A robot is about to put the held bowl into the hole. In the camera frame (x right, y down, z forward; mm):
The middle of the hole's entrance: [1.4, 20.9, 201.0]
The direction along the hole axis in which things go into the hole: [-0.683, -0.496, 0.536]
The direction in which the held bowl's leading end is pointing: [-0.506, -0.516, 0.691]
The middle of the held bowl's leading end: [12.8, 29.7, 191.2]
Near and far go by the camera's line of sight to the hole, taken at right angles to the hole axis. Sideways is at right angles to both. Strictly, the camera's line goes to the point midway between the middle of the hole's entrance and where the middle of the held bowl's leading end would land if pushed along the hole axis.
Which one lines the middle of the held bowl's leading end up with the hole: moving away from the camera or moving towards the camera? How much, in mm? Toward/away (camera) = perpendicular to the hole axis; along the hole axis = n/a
0 mm
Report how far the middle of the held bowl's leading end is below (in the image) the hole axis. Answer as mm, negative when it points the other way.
0
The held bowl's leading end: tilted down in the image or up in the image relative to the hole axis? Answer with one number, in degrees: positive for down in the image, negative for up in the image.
-8.0
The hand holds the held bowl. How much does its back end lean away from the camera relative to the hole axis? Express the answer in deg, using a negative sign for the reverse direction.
-11.0
